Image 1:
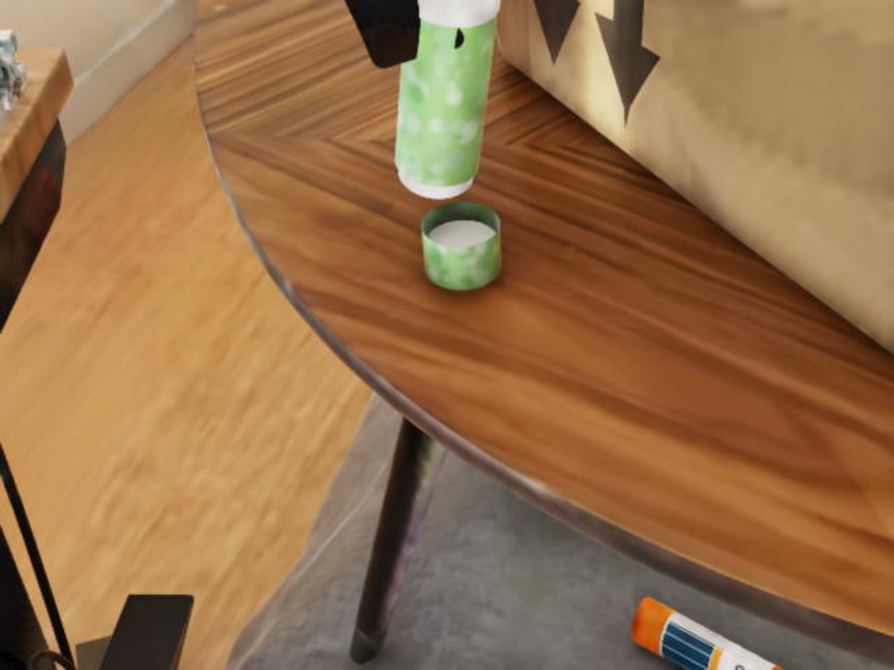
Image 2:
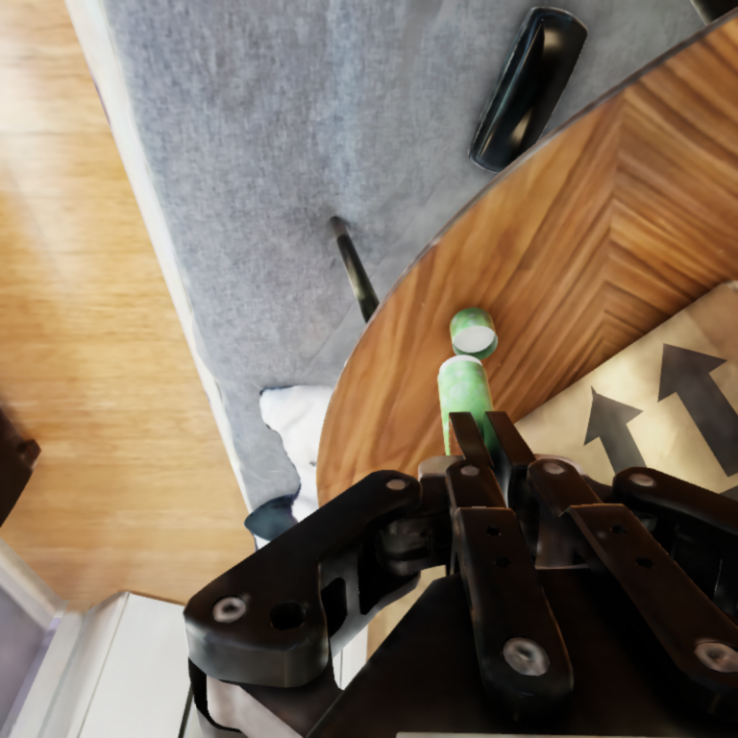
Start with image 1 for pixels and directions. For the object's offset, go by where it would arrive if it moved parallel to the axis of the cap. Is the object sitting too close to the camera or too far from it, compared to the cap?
Too close
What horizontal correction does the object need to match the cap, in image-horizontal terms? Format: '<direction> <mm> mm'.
right 5.1 mm
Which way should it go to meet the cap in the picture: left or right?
Right
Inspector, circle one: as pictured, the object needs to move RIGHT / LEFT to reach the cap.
Right
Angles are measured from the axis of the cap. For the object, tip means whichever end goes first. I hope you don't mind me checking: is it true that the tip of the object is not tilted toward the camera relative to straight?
Yes
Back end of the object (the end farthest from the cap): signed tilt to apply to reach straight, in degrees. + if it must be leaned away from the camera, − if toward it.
2°
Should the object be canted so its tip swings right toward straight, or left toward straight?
Right
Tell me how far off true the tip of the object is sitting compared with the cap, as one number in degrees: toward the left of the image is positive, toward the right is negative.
7°
